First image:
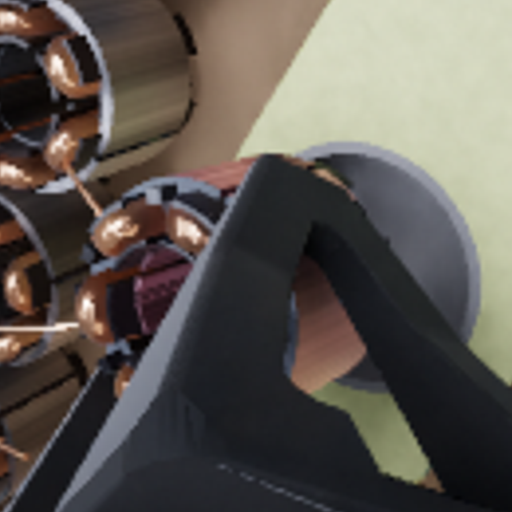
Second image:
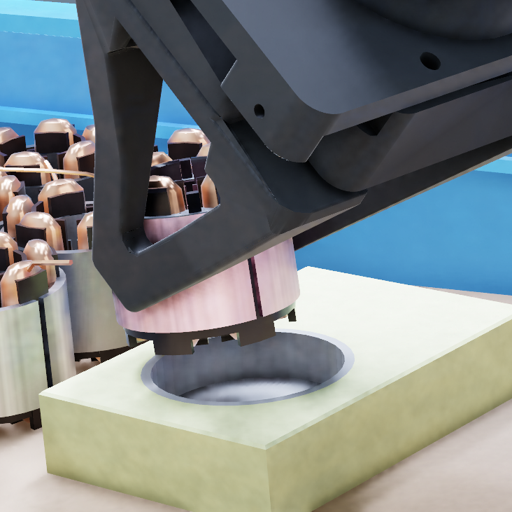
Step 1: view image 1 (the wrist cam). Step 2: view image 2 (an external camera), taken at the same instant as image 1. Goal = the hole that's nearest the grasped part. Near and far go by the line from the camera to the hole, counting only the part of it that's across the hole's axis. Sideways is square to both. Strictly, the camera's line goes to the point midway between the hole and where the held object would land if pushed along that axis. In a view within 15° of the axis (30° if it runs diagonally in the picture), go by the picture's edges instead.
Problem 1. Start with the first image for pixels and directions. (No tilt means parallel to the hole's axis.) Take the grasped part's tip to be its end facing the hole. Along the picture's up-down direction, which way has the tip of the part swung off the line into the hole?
Downward
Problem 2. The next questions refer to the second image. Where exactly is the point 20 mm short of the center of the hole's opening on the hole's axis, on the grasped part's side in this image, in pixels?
[239, 271]
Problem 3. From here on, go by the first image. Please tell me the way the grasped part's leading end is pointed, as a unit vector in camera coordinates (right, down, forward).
[0.64, -0.15, 0.75]
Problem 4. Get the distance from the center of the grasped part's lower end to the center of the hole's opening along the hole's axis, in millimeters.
7 mm
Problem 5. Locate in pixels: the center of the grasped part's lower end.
[299, 264]
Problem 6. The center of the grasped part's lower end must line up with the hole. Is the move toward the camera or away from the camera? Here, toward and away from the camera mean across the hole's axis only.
Toward
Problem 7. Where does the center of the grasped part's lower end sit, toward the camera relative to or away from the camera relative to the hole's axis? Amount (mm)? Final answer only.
Away, 4 mm
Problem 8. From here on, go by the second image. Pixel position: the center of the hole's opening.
[247, 365]
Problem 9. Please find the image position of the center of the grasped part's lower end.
[212, 329]
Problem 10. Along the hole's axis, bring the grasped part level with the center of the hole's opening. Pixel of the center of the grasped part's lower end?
[215, 363]
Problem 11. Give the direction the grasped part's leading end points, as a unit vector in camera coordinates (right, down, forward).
[0.15, 0.97, 0.20]
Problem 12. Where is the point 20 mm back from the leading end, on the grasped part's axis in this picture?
[197, 233]
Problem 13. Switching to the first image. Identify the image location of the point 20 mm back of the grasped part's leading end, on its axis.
[222, 294]
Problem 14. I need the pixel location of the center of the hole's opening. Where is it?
[357, 270]
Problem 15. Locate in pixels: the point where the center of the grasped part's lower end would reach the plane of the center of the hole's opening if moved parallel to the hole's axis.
[321, 251]
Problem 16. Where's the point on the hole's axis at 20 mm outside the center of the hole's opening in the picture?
[296, 312]
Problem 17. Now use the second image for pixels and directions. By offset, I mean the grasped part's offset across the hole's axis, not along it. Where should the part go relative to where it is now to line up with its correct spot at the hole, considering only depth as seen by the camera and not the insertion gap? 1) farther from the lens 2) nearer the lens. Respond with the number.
2
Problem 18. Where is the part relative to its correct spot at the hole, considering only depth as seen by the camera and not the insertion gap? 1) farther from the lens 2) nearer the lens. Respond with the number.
1
